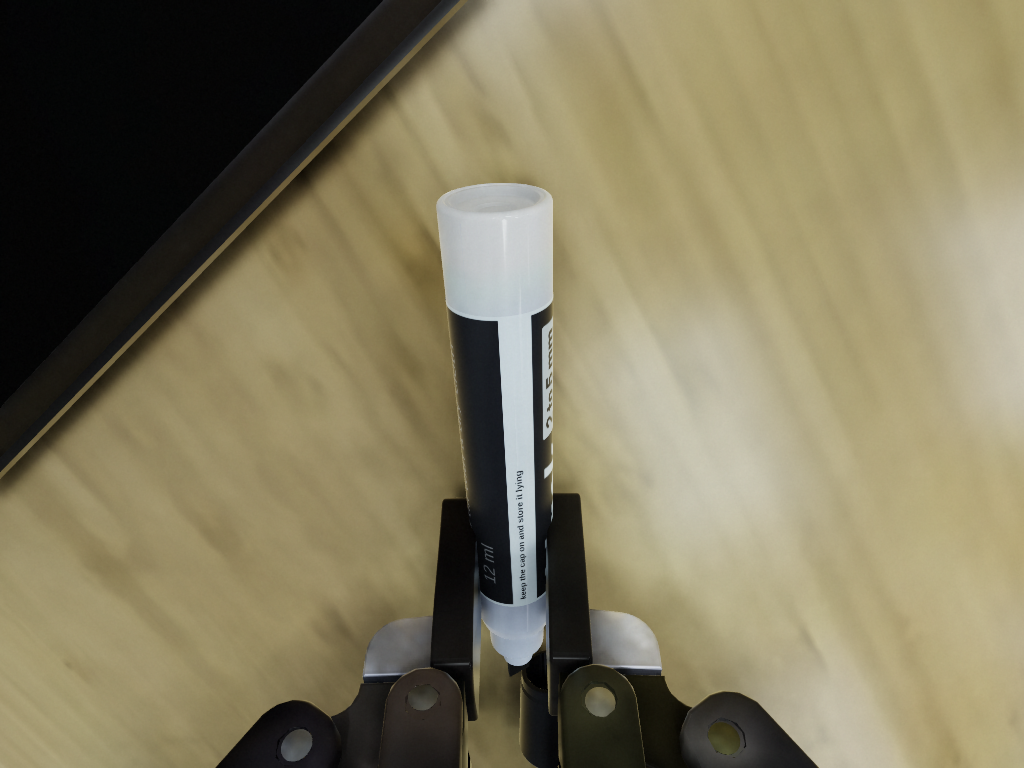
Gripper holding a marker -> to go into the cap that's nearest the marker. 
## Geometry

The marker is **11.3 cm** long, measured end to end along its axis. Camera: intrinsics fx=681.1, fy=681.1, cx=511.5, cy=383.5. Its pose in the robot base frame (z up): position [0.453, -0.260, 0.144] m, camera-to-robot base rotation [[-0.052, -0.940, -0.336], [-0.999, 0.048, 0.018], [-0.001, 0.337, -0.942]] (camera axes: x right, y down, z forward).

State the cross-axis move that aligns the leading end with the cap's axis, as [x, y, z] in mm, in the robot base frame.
[0.0, -9.0, -5.5]
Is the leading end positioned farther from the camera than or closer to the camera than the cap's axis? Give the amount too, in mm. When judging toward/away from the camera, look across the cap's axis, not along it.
Closer, 5.4 mm
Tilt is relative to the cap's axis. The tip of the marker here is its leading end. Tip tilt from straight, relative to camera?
11° away from the camera.
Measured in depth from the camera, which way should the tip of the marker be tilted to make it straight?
Toward the camera
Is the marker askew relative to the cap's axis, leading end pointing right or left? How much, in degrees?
Left, 1°
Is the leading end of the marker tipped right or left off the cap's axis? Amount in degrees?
Left, 1°
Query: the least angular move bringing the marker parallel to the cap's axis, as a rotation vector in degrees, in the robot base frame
[0, 11, 1]
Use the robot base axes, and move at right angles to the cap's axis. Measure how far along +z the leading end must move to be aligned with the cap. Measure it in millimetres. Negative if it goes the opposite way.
-5.5
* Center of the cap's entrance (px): (552, 670)
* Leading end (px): (515, 672)
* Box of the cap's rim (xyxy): [526, 651, 578, 690]
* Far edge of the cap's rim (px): (550, 651)
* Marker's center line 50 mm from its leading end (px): (506, 513)
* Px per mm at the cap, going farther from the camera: 3.0
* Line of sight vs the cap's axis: 47°
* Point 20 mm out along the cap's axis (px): (549, 603)
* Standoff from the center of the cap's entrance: 4.7 mm
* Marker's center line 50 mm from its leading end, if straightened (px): (503, 485)
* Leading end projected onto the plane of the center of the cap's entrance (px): (516, 688)
